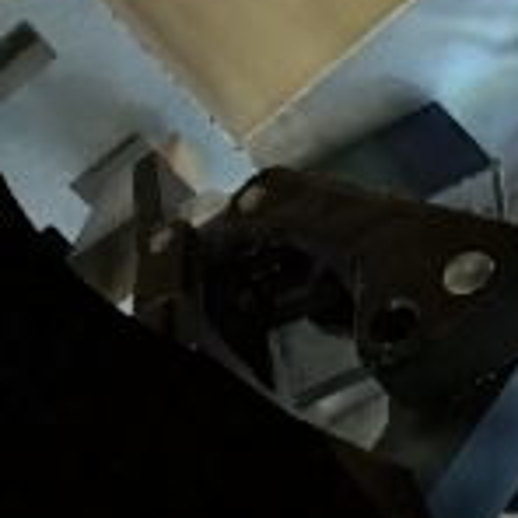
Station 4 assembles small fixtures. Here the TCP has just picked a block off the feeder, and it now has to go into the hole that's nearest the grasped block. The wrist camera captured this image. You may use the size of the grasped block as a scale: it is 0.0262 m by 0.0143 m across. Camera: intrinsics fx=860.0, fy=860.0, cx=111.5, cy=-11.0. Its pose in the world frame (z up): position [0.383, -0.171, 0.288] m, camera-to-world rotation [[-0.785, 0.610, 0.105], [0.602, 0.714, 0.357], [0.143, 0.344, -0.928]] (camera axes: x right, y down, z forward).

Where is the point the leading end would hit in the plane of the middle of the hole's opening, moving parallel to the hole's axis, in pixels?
(154, 166)
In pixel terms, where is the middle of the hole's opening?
(116, 173)
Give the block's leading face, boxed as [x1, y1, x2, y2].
[108, 129, 205, 216]
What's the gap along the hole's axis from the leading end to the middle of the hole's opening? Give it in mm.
4.2 mm
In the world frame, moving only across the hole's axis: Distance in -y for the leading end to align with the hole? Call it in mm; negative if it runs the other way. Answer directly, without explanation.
5.7
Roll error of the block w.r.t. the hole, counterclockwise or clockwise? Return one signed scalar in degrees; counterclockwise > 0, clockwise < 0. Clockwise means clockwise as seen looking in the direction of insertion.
-3
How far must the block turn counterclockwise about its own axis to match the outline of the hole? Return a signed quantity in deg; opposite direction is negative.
3
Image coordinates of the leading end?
(156, 173)
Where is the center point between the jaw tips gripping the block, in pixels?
(119, 224)
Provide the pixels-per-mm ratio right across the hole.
3.3
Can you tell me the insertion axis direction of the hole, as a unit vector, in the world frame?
[0.00, 0.00, -1.00]
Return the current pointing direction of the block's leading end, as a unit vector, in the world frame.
[-0.03, 0.41, -0.91]
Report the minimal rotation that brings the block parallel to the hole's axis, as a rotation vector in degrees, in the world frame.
[-24, -2, 0]
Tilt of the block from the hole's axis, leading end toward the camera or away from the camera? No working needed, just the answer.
Away
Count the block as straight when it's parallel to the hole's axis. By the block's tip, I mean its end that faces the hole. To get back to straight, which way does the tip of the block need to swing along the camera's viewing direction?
Toward the camera
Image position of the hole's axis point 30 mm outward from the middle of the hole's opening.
(133, 233)
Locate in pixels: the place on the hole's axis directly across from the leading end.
(118, 181)
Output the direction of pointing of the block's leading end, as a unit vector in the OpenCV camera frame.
[0.14, -0.04, 0.99]
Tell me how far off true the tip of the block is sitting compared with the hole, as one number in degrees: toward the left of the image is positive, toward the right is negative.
-11°
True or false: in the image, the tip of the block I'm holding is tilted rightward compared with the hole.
True
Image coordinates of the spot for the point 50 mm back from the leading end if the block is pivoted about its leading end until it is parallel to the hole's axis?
(195, 282)
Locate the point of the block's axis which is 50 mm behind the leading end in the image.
(138, 225)
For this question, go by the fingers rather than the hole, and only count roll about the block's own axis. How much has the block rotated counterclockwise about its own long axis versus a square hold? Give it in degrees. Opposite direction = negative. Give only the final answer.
-1
